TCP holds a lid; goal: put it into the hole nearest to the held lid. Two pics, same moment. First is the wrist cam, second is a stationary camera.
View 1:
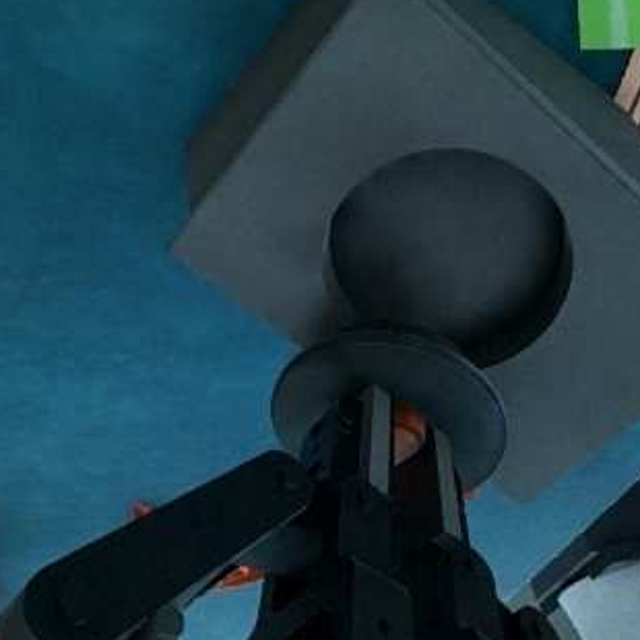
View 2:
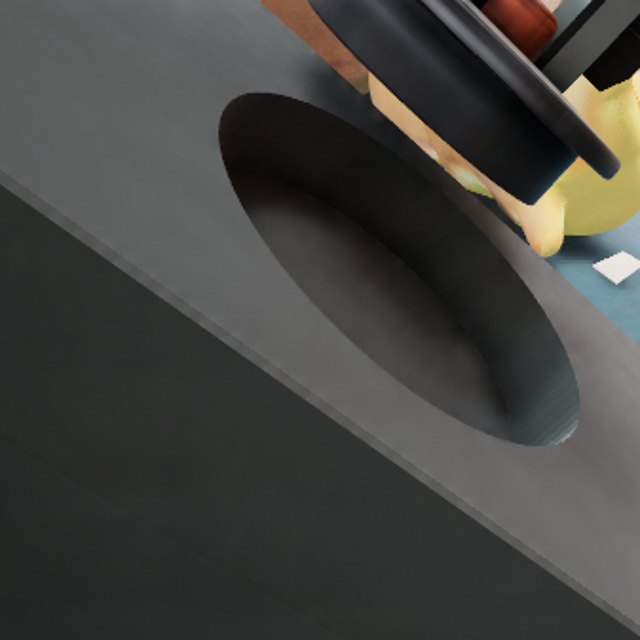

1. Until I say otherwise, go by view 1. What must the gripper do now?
Swing the lid's tail end 5 degrees right and 8 degrees to the near side, pivoting on its leading end. Move the lid 12.7 mm right and 32.7 mm to the near side. Then push it straight in.
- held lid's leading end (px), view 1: (393, 390)
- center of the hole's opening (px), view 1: (445, 270)
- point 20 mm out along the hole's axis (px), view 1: (446, 307)
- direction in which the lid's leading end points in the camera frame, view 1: [0.17, -0.59, 0.79]
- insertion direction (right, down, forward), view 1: [0.08, -0.49, 0.87]
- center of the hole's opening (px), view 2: (422, 264)
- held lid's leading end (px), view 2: (426, 105)
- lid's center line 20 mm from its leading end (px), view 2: (505, 14)
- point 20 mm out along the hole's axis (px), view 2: (517, 170)
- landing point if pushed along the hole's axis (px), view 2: (389, 144)
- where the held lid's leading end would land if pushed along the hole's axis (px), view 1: (395, 370)

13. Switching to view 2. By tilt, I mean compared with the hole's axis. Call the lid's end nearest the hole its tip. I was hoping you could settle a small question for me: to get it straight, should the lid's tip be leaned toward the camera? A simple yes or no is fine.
No

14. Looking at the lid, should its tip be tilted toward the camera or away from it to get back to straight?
away
